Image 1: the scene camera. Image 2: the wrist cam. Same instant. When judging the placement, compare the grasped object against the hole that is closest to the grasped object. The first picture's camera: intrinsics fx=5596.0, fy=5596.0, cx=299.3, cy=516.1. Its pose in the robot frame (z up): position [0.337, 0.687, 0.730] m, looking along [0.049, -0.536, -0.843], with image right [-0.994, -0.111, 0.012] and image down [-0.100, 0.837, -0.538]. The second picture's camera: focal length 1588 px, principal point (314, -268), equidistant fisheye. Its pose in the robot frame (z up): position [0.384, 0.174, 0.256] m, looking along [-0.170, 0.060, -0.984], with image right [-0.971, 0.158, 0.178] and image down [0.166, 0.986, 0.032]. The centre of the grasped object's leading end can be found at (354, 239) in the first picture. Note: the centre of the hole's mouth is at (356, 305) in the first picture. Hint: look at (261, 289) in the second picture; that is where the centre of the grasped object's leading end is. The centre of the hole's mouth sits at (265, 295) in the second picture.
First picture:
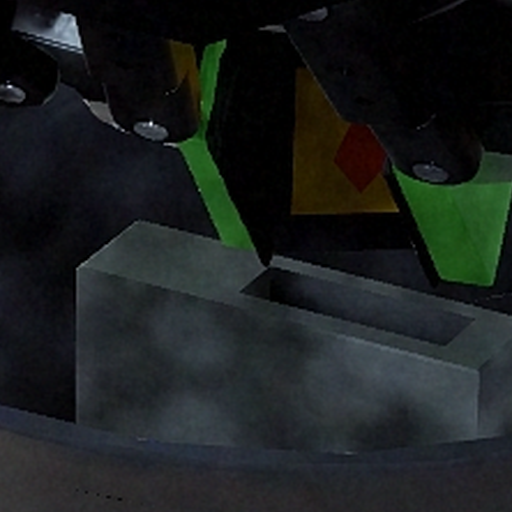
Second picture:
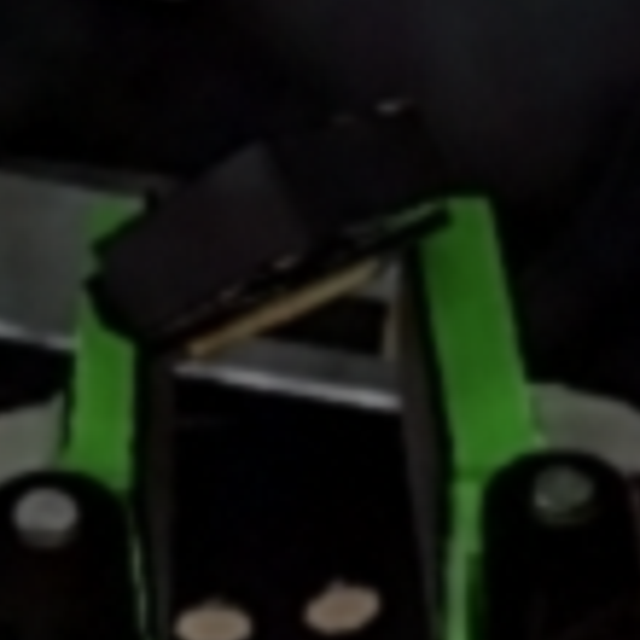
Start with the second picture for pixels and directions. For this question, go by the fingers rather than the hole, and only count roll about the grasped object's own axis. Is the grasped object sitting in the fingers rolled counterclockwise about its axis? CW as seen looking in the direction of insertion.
Yes

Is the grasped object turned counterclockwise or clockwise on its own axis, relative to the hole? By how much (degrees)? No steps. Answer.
Counterclockwise, 35°

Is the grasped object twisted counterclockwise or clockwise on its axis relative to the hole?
Counterclockwise
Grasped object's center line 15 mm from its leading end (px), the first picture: (358, 141)
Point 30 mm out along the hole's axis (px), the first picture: (362, 110)
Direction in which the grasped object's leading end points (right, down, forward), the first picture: [-0.03, 0.87, 0.48]
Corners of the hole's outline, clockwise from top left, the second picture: (131, 228), (415, 278), (401, 360), (115, 310)
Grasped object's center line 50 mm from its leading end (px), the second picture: (275, 223)
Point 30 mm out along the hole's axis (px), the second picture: (269, 268)
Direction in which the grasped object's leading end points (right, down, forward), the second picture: [-0.05, 0.44, 0.90]
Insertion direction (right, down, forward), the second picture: [-0.04, 0.43, 0.90]
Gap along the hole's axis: 10.3 mm
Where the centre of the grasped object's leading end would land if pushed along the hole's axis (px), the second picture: (260, 297)
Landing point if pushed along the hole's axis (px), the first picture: (352, 305)
